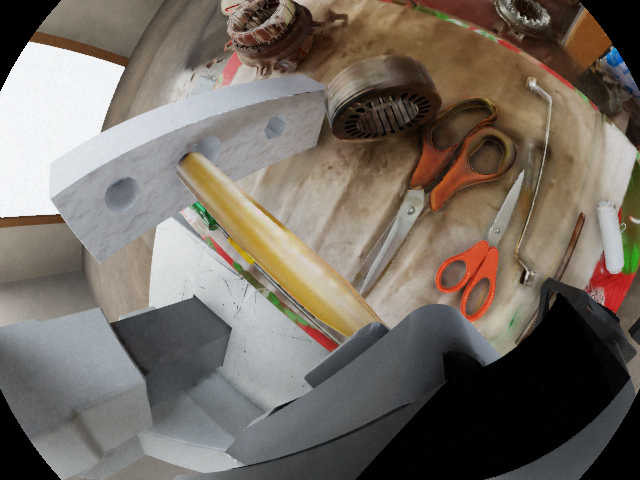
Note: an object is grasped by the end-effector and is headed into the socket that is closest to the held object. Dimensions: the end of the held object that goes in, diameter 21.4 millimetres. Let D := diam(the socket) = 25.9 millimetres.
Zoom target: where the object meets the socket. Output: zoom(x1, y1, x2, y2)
zoom(90, 80, 270, 260)
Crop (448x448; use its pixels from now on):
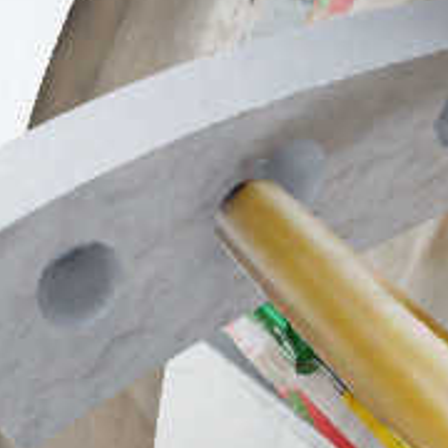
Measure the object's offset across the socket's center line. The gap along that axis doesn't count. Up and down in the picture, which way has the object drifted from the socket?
Down
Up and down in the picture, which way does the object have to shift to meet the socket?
Up
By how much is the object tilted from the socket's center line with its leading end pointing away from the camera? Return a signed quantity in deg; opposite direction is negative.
-1.3
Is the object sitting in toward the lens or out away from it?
in
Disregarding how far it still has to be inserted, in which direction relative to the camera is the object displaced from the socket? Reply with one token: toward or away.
toward
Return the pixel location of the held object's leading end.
(245, 209)
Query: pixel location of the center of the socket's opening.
(289, 181)
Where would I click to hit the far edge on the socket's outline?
(310, 204)
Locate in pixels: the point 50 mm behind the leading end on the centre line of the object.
(353, 322)
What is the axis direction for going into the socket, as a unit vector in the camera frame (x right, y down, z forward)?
[-0.72, -0.65, 0.25]
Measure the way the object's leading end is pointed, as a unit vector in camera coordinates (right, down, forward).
[-0.73, -0.64, 0.23]
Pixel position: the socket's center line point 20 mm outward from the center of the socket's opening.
(324, 214)
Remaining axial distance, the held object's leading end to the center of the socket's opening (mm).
10 mm
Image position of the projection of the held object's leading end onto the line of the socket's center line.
(307, 198)
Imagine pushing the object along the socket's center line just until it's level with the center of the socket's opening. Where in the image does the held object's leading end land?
(229, 191)
